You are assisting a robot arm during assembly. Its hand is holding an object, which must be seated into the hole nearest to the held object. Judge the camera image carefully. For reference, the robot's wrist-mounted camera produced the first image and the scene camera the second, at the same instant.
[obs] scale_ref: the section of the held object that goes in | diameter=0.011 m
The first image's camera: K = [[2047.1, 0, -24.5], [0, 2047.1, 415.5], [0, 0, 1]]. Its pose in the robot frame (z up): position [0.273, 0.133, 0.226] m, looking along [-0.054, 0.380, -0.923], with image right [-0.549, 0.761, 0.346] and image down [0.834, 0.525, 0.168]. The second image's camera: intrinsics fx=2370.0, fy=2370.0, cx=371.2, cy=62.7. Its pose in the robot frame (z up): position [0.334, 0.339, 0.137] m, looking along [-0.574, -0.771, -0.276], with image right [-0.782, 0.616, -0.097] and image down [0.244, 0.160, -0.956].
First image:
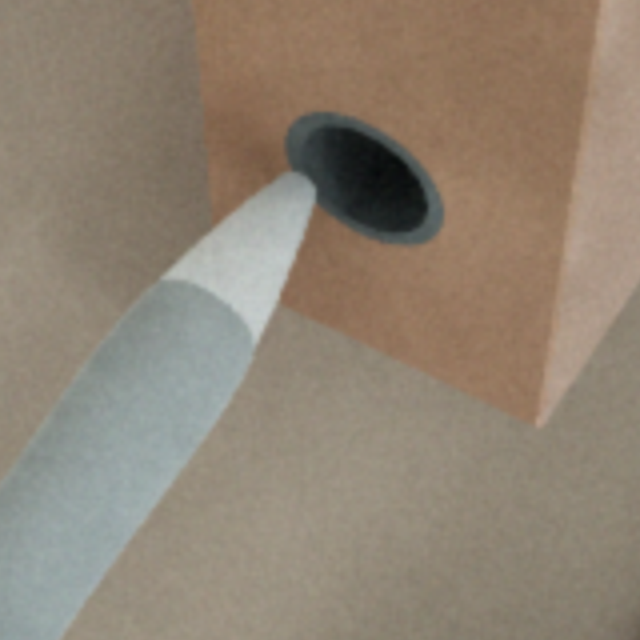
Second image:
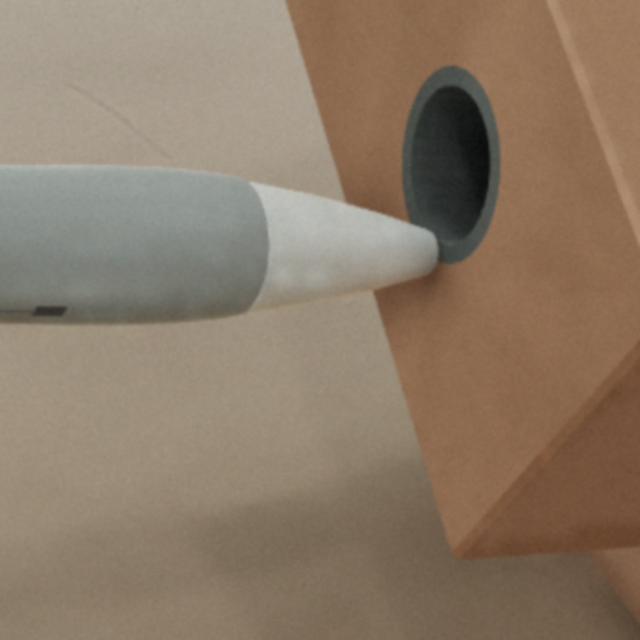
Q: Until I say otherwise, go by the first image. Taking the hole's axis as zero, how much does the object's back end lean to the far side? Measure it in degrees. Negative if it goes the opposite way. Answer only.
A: -1
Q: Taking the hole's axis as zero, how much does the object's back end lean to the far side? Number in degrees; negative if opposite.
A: -1
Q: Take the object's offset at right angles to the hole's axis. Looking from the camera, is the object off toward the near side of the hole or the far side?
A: Far side
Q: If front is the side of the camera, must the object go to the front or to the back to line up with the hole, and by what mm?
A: To the front, 6 mm.
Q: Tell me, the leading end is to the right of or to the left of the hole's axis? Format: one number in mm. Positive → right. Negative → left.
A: -4
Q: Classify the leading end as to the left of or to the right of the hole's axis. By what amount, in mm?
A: left, 4 mm
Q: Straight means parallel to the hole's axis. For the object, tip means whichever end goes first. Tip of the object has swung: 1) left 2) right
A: 1
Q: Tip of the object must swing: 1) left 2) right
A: 2
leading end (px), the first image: x=299, y=184
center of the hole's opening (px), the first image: x=363, y=180
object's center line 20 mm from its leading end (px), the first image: x=173, y=361
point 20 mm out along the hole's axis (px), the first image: x=228, y=360
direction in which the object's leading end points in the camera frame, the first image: [0.56, -0.74, 0.37]
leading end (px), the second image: x=428, y=252
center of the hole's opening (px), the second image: x=449, y=164
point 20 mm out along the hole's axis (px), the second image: x=197, y=159
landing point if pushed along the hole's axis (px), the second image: x=431, y=252
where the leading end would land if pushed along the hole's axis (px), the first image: x=301, y=182
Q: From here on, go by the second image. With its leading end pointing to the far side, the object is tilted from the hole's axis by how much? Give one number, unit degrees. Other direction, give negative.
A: 1
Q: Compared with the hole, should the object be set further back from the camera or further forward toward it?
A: Further forward
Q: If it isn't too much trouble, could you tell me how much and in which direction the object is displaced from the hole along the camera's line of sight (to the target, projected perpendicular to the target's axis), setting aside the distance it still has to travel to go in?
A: 3 mm away from the camera
